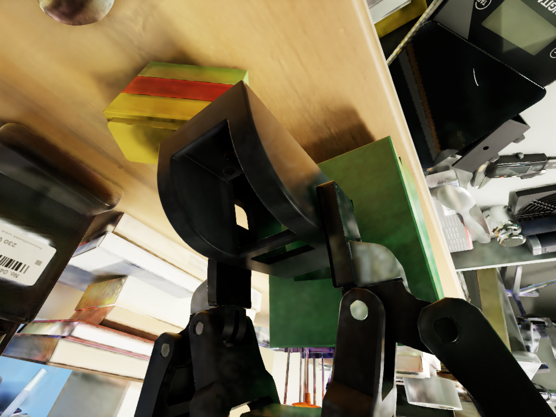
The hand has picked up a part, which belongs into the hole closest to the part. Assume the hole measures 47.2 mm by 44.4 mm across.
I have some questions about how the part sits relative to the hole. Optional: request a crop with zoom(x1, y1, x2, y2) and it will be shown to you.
zoom(140, 90, 400, 350)
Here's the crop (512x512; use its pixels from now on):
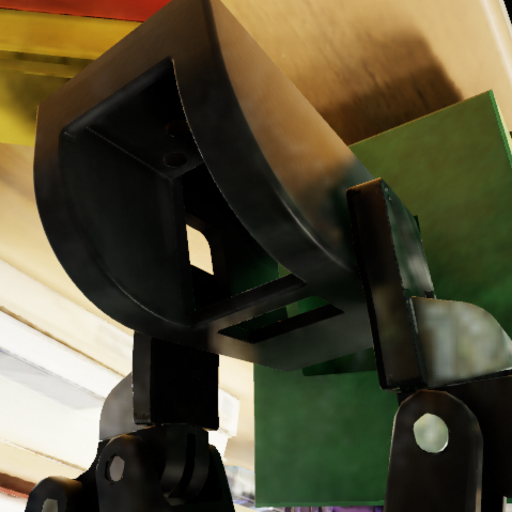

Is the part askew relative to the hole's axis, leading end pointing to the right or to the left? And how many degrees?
left, 1 degree

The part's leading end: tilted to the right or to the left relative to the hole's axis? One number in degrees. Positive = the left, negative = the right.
1

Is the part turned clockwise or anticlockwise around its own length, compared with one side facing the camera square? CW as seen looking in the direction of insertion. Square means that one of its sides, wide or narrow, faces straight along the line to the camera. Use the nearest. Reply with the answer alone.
clockwise

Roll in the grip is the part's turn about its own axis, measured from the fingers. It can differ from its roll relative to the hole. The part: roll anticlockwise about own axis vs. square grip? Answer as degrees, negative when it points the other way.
9

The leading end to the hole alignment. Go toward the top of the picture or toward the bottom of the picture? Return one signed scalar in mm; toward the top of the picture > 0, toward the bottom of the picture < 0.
-0.2

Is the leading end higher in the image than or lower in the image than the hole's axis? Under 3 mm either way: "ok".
ok

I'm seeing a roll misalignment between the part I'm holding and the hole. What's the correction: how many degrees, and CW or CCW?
10° CW

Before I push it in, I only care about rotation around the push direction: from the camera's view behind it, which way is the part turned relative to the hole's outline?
Counterclockwise

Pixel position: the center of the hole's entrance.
[360, 299]

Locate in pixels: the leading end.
[335, 281]

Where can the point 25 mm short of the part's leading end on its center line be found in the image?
[291, 250]

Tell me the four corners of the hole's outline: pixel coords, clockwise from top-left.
[295, 249], [417, 212], [444, 363], [303, 385]

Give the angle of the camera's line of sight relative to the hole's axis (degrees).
29 degrees

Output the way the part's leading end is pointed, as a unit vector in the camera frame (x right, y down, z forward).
[0.54, 0.38, 0.75]

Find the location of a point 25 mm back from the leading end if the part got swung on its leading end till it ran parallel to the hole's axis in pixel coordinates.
[289, 251]

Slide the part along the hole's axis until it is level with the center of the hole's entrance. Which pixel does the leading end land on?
[361, 298]
